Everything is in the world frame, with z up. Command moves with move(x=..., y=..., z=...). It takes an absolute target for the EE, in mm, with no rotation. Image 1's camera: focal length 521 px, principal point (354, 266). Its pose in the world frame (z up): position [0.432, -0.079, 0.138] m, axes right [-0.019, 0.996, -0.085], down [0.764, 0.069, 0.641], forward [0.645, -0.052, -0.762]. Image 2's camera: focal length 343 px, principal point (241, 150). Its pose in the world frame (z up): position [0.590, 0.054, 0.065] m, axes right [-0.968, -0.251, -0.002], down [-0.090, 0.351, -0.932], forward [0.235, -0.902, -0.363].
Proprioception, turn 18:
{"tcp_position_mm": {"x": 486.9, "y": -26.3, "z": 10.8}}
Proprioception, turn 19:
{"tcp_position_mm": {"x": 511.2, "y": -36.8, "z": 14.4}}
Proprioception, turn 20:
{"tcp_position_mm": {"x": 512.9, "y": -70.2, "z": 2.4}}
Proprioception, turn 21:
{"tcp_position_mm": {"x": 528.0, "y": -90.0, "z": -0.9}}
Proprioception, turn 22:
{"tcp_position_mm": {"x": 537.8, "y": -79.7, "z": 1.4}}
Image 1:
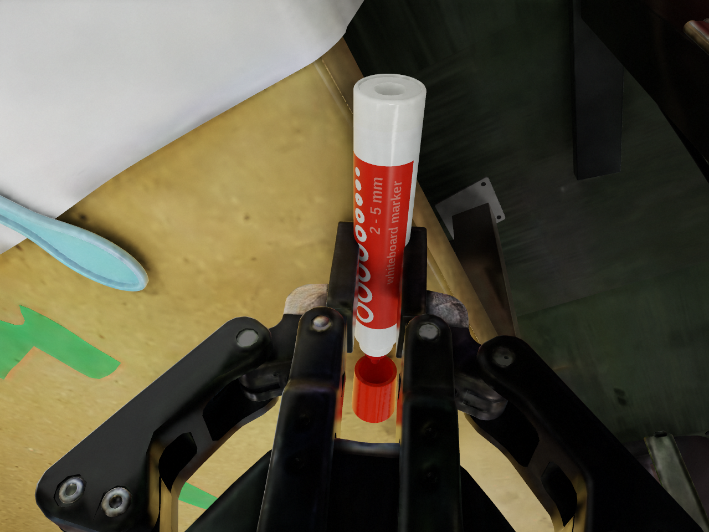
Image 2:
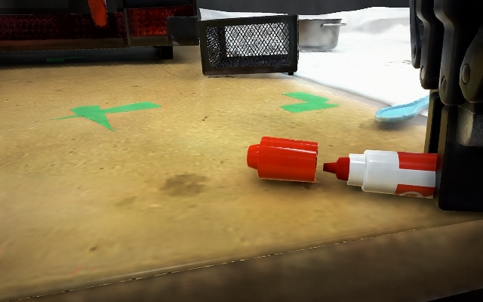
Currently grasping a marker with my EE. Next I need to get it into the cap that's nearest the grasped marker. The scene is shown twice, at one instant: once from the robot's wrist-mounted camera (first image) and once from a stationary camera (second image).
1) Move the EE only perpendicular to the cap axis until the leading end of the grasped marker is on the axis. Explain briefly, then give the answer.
Now at {"x": 537.8, "y": -79.7, "z": 1.4}
Move by {"x": 0.0, "y": 0.5, "z": 2.0}
x: 537.8 + 0.0 = 537.8
y: -79.7 + 0.5 = -79.2
z: 1.4 + 2.0 = 3.4
Final answer: move(x=537.8, y=-79.2, z=3.4)

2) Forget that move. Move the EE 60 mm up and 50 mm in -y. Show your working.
Now at {"x": 537.8, "y": -79.7, "z": 1.4}
Move by {"x": 0.0, "y": -50.0, "z": 60.0}
x: 537.8 + 0.0 = 537.8
y: -79.7 - 50.0 = -129.7
z: 1.4 + 60.0 = 61.4
Final answer: move(x=537.8, y=-129.7, z=61.4)
